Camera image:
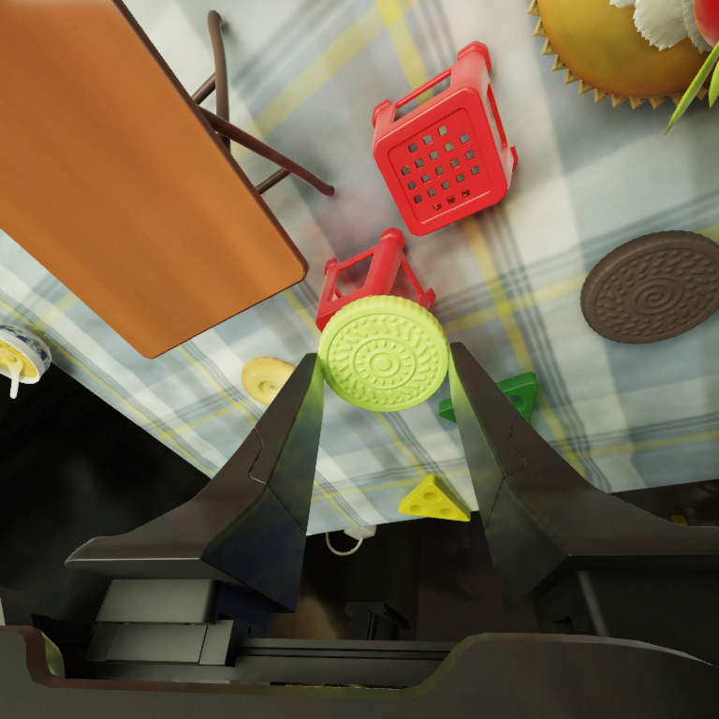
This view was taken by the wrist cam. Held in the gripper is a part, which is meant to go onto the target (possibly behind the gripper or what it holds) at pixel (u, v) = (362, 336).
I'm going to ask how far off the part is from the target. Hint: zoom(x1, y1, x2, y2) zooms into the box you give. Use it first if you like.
zoom(260, 230, 490, 460)
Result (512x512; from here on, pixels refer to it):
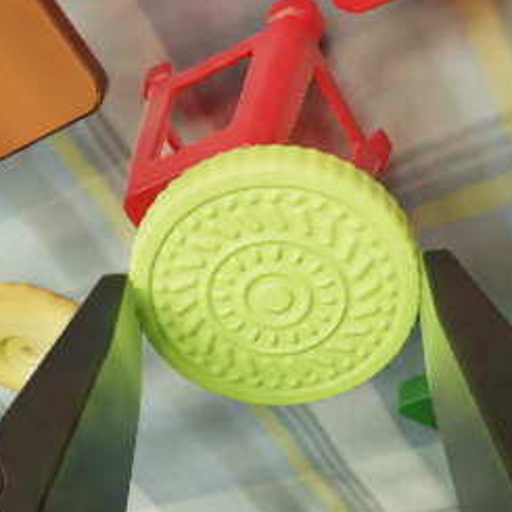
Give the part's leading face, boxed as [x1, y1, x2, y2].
[135, 141, 418, 379]
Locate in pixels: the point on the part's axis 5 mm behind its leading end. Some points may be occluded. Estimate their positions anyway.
[274, 290]
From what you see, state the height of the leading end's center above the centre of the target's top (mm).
7.5
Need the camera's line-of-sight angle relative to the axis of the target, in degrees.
39
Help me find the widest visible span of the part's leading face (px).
284
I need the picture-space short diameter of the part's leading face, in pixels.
237
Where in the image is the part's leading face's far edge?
[244, 376]
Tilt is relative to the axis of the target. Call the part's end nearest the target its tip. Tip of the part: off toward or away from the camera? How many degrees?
Away, 8°
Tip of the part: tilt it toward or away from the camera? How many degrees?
Toward, 8°
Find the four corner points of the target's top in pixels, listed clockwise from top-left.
[111, 200], [258, 134], [345, 273], [203, 320]
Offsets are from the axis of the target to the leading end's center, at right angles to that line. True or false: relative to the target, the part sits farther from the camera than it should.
False
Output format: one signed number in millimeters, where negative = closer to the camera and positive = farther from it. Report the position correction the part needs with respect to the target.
1.9
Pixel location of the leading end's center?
[275, 271]
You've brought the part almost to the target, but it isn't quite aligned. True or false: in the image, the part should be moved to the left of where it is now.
True
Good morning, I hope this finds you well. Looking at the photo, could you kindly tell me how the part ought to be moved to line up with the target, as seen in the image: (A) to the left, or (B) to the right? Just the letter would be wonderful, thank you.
A
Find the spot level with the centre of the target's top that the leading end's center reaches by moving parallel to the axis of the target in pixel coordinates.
[282, 243]
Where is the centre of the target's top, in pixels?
[228, 236]
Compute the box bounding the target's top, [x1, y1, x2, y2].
[111, 134, 345, 320]
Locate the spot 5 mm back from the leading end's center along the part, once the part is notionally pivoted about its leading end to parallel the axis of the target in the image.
[270, 292]
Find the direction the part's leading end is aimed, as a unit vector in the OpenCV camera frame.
[0.06, -0.58, 0.82]
